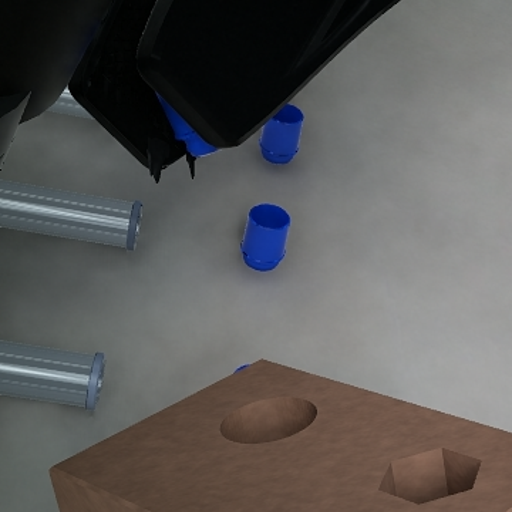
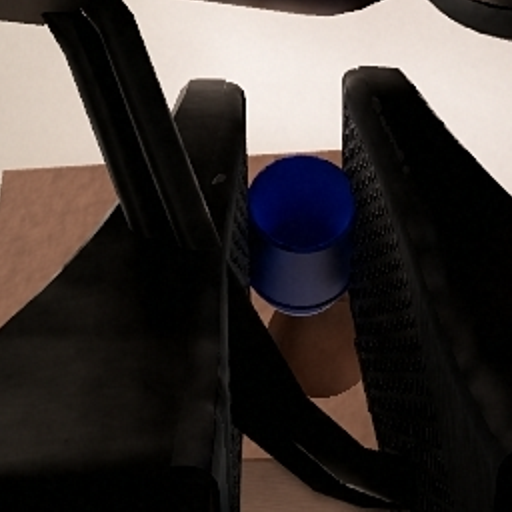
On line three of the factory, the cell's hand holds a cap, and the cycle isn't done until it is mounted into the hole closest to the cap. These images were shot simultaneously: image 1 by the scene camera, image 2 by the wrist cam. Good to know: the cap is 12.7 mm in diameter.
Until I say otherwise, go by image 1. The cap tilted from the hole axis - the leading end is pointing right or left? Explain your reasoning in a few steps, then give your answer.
Leading end at (220, 145)
10 mm back along its center line: (194, 92)
If it were straight, that would be at (209, 88)
The difference has a component of 15.1 px left
At about 6.0 px/mm, that's 15.1 / 6.0 = 2.5 mm
Its back end leans asin(2.5 / 10) = 14° that way, so its leading end points right
Answer: Right

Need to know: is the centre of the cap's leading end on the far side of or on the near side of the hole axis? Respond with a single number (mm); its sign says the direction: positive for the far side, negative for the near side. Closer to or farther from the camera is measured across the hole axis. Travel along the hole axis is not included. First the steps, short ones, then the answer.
Image 1: leading end at (220, 145), hole at (268, 419)
Image 2: leading end at (300, 275), hole at (321, 339)
Let g be the gap along the axis, d the offset away from image 1's camera, and s the offset to the right in image 1
s ≈ 0.9 mm
In image 1 it looks 47.6 mm out along the axis: 0.9 g + 0.43 d = 47.6
In image 2 it looks 7.0 mm out along the axis: 0.3 g - 0.9 d - 0.32 s = 7.0
Solving: g = 49.0 mm, d = 8.2 mm
Answer: 8.2

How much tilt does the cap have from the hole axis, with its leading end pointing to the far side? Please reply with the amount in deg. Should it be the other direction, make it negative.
-4

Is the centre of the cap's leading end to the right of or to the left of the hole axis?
Right
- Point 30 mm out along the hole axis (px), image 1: (238, 263)
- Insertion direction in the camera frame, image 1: [0.12, 0.93, 0.35]
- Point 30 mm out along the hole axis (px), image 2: (281, 279)
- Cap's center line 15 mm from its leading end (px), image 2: (302, 208)
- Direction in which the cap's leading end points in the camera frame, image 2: [-0.01, 0.63, 0.78]
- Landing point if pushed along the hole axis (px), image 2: (362, 375)
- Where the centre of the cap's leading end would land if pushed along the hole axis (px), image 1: (269, 399)
